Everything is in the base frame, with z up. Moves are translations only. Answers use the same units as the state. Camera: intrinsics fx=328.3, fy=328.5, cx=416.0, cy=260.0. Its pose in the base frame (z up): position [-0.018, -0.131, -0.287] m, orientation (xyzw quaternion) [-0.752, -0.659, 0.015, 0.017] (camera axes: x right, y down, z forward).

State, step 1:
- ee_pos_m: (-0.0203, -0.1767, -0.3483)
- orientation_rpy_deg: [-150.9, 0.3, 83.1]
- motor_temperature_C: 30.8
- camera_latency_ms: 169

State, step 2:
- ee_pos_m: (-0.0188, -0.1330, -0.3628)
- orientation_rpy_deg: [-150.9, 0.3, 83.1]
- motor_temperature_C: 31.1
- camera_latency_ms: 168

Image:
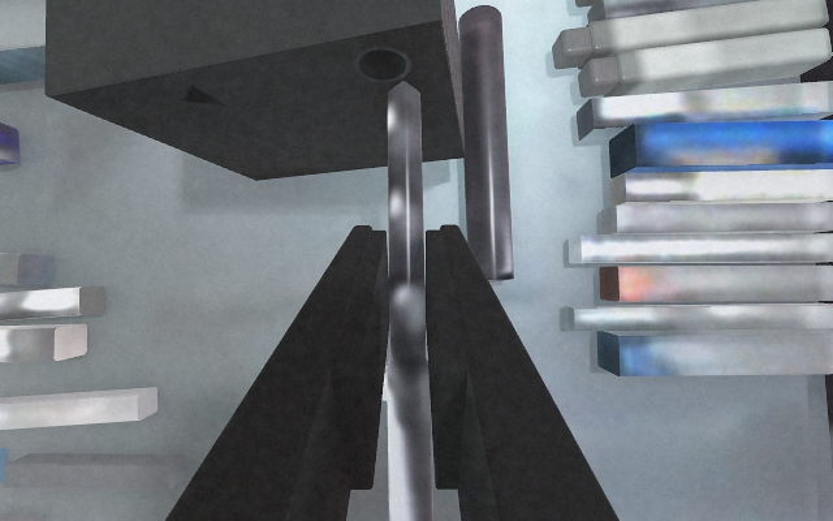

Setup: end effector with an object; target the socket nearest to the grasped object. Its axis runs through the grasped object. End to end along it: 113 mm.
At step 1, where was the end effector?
(-0.0203, -0.1767, -0.3483)
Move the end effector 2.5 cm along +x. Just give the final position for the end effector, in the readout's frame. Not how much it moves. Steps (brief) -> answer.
Now at (-0.0188, -0.1330, -0.3628)
Move by (0.0250, 0.0000, 0.0000)
x: -0.0188 + 0.0250 = 0.0062
y: -0.1330 + 0.0000 = -0.1330
z: -0.3628 + 0.0000 = -0.3628
Answer: (0.0062, -0.1330, -0.3628)
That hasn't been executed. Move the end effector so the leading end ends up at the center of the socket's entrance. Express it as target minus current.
(-0.0042, -0.0045, 0.0008)
